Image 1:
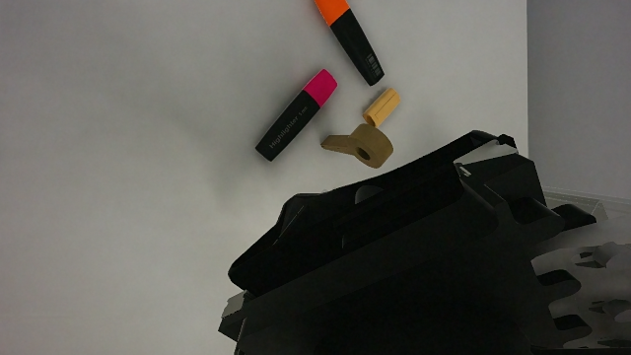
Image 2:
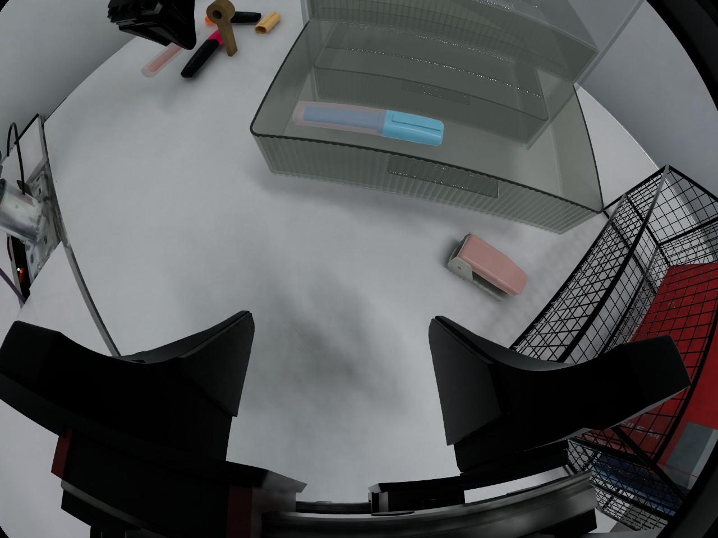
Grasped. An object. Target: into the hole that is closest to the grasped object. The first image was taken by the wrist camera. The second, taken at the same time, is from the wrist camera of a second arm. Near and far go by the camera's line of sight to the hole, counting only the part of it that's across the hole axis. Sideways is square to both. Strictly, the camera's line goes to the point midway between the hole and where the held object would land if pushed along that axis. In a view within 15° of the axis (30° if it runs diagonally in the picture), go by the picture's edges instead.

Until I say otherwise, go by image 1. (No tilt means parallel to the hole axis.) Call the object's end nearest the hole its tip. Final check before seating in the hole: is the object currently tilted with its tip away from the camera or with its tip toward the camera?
It is tilted with its tip 7° away from the camera.
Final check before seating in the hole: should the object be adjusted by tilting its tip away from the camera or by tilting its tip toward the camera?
It should be adjusted by tilting its tip 7° toward the camera.
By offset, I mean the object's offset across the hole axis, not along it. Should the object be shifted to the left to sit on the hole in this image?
Yes
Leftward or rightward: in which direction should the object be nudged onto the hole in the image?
Leftward
